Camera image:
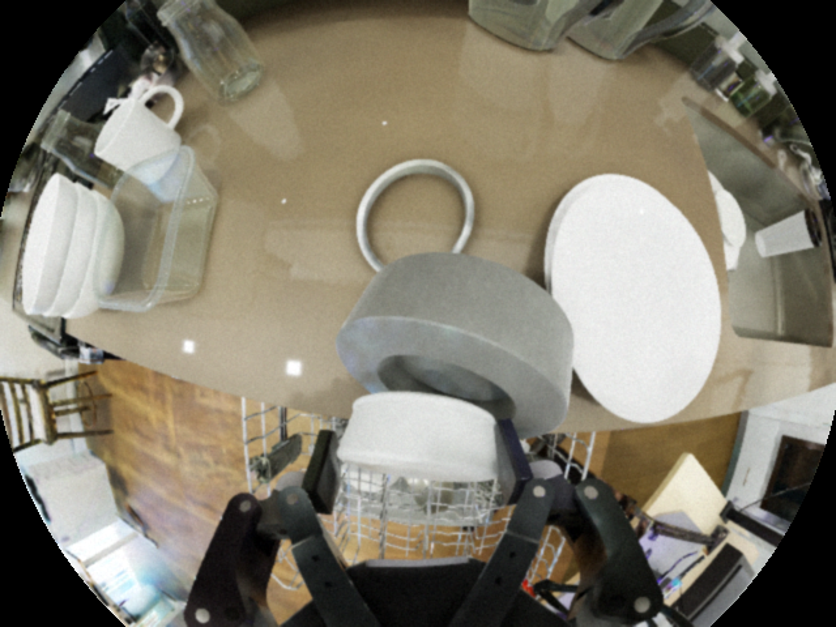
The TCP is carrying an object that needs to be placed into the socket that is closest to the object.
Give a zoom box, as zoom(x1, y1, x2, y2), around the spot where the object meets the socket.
zoom(290, 240, 580, 530)
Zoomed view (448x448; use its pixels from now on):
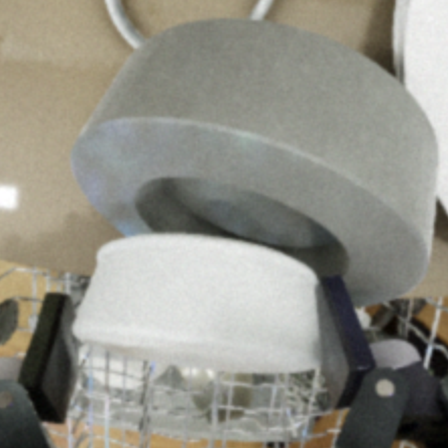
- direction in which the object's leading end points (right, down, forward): [0.13, -0.79, 0.59]
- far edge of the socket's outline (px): [224, 271]
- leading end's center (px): [207, 271]
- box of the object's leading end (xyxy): [102, 229, 314, 298]
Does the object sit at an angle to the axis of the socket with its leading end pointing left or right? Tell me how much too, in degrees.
13 degrees left
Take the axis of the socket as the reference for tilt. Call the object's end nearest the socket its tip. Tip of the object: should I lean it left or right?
Right.
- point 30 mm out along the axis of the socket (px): [205, 326]
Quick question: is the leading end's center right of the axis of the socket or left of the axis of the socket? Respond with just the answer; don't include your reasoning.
left
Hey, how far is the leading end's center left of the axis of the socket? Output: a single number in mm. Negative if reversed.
5.7
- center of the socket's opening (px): [237, 241]
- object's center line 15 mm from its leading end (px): [201, 316]
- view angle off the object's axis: 73 degrees
